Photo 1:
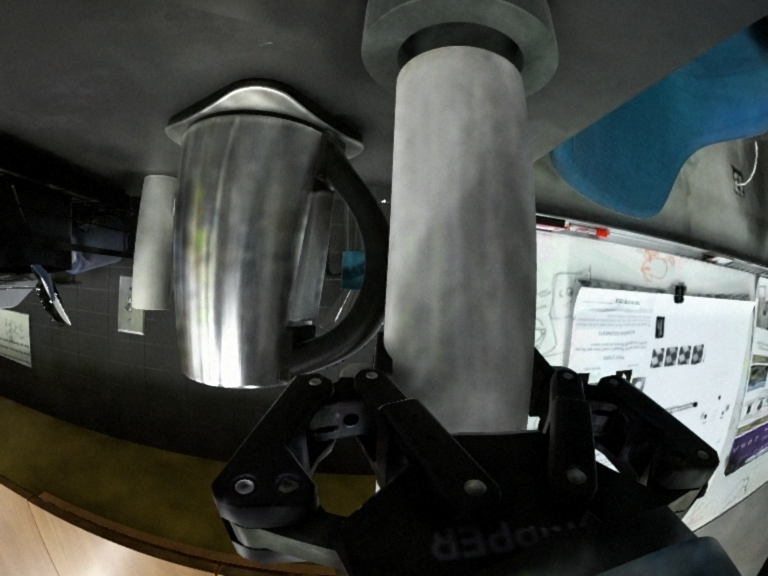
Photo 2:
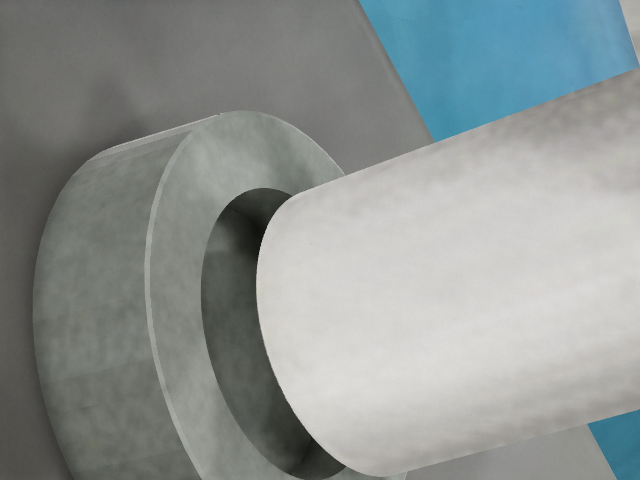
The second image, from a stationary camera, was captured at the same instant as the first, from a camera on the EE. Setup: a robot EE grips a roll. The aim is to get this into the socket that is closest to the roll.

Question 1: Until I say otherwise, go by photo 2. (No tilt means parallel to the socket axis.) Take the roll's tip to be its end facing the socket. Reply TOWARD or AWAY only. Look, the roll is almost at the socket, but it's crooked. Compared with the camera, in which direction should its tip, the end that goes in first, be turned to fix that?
TOWARD

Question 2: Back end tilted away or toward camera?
toward

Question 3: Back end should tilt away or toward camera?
away

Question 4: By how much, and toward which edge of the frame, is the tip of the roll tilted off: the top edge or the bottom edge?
4° toward the bottom edge

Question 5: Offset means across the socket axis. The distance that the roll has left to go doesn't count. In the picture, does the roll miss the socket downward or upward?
It misses downward in the picture.

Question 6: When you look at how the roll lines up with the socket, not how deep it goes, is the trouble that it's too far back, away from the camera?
Yes
